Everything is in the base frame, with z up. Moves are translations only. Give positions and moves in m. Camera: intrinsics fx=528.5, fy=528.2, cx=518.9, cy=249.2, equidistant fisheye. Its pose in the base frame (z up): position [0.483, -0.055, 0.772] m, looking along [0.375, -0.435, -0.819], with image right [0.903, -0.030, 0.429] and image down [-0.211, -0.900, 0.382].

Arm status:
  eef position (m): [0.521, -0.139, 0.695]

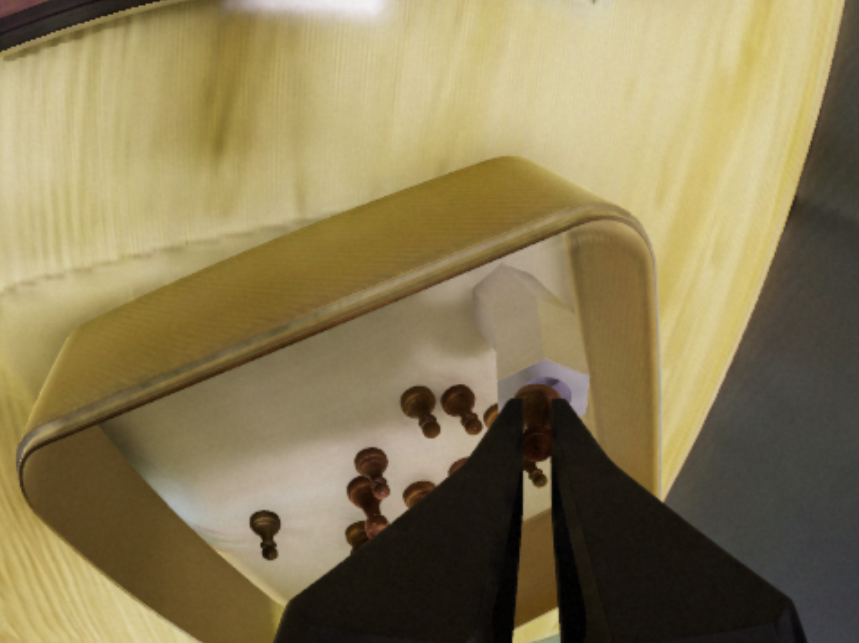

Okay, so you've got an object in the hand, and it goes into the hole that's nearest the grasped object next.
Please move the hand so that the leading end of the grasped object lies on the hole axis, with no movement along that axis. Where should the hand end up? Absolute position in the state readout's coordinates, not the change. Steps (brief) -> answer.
Now at [0.521, -0.139, 0.695]
Move by [0.002, -0.008, 0.001]
x: 0.521 + 0.002 = 0.523
y: -0.139 - 0.008 = -0.147
z: 0.695 + 0.001 = 0.696
Answer: [0.523, -0.147, 0.696]

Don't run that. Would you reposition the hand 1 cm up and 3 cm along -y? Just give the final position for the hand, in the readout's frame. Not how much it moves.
[0.521, -0.169, 0.705]
